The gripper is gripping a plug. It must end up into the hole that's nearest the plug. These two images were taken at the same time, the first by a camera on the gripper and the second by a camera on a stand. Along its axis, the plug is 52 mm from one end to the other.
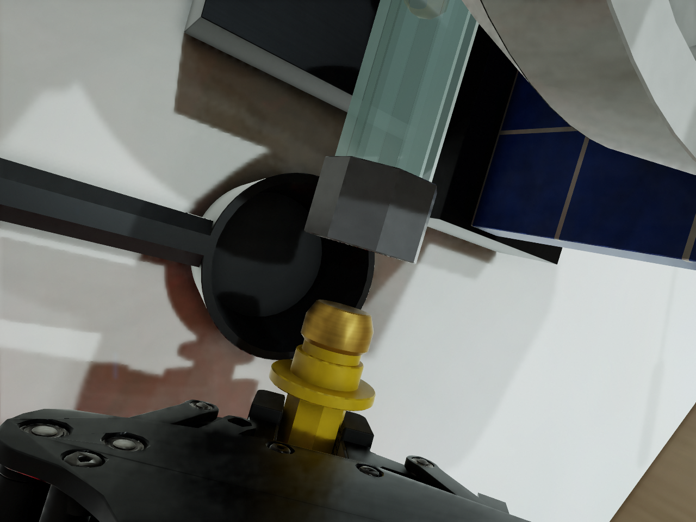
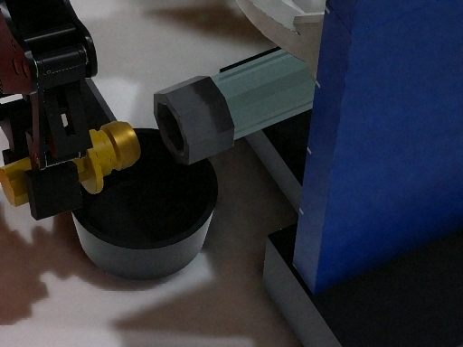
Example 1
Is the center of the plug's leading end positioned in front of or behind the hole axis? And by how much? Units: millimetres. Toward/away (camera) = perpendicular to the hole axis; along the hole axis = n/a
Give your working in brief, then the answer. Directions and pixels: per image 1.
Image 1: leading end at [344, 307], hole at [360, 248]
Image 2: leading end at [132, 139], hole at [170, 129]
Let g be the gap along the axis, d the offset away from image 1's camera, and s the offset to the right in image 1
s ≈ 0.2 mm
In image 1 it looks 15.9 mm out along the axis: 1.0 g = 15.9
In image 2 it looks -1.6 mm across the axis (down is positive): 0.94 d + 0.34 s = -1.6
Solving: g = 15.9 mm, d = -1.8 mm
Answer: in front, 1.8 mm

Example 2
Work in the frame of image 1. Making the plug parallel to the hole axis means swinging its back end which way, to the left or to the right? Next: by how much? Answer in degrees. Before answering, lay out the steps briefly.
Leading end at [344, 307]
30 mm back along its center line: [312, 418]
If it were straight, that would be at [311, 417]
The difference has a component of 1.2 px to the right
At about 3.84 px/mm, that's 1.2 / 3.84 = 0.3 mm
Its back end leans asin(0.3 / 30) = 1° that way, so its leading end points to the left
Answer: left, 1°
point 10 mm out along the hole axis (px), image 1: [350, 284]
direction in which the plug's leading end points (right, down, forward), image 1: [0.27, -0.96, -0.01]
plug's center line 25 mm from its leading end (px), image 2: [72, 162]
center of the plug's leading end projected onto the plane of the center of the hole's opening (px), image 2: [169, 125]
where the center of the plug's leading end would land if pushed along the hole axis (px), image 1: [361, 248]

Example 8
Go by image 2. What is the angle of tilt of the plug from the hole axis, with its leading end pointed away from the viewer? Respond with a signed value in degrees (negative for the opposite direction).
1
